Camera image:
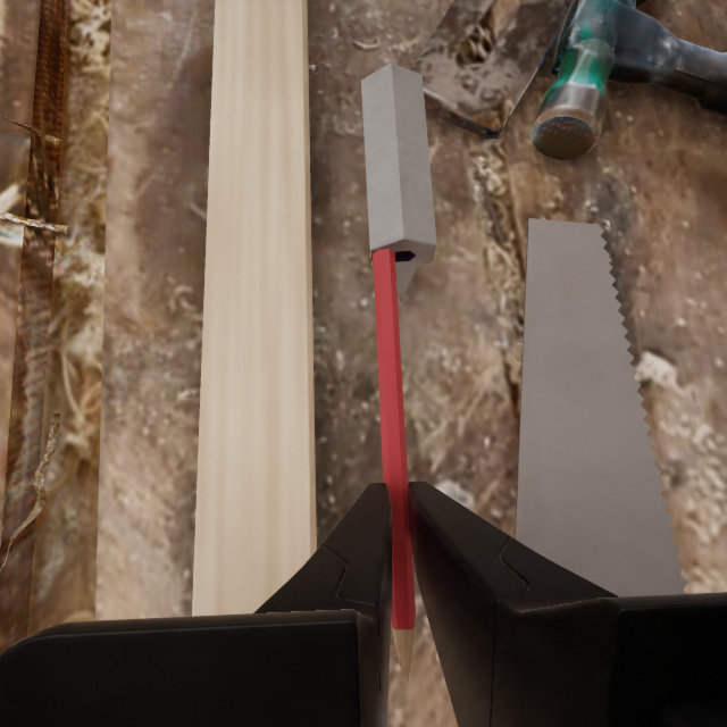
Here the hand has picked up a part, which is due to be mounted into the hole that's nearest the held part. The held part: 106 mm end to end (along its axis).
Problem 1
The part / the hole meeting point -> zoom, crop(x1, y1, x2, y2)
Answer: crop(290, 190, 460, 360)
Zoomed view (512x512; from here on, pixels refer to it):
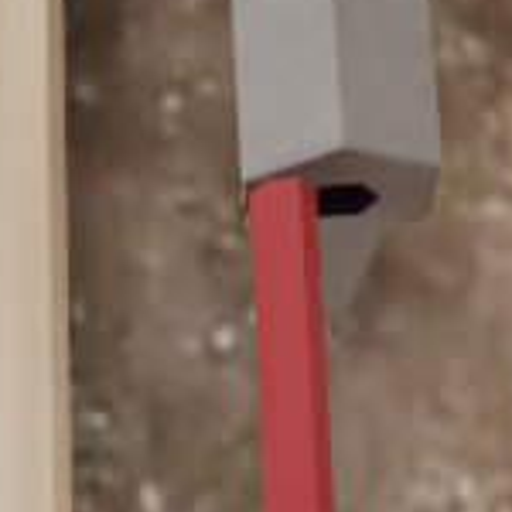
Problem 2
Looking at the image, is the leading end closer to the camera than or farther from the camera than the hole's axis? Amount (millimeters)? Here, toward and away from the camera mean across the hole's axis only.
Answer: 7.9 mm closer
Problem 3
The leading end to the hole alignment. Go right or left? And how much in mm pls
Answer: 5.3 mm right
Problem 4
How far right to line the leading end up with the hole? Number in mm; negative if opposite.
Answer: +5.3
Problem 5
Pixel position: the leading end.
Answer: [282, 193]
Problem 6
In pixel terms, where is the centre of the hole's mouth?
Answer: [340, 200]
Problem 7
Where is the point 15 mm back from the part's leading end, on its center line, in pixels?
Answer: [291, 348]
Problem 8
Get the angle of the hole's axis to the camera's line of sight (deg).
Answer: 65
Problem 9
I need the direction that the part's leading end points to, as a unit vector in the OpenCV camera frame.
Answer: [-0.04, -0.97, 0.23]
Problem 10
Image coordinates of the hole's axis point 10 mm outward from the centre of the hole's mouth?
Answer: [347, 297]
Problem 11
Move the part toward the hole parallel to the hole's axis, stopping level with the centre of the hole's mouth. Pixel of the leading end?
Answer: [281, 167]
